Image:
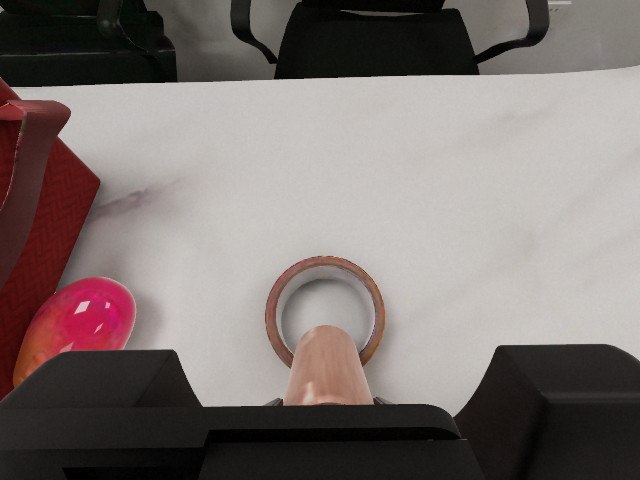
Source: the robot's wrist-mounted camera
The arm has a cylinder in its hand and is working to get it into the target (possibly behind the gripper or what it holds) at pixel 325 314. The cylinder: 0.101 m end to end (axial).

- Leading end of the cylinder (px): (326, 355)
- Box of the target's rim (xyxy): [276, 266, 375, 367]
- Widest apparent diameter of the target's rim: 102 px
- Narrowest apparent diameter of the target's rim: 99 px
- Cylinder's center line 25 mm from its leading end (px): (326, 371)
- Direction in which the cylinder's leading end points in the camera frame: [0.01, 0.00, 1.00]
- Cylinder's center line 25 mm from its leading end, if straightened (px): (326, 354)
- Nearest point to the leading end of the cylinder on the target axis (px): (325, 310)
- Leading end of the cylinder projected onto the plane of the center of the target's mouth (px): (325, 356)

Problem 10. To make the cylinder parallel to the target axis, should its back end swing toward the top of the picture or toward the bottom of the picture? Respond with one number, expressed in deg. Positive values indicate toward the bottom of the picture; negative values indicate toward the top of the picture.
-22

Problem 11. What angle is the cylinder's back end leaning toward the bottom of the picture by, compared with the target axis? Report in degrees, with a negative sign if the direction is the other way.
22

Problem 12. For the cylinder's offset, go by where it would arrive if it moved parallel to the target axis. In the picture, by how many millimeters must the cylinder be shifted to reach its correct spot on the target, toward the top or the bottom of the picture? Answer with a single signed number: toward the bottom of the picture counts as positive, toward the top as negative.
-30.7 mm

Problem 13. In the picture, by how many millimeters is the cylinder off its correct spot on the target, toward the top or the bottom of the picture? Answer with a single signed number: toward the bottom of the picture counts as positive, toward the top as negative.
+30.7 mm

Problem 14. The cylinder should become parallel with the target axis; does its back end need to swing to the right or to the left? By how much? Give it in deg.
1 degree right

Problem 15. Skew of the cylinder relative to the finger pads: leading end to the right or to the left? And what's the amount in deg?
1 degree right
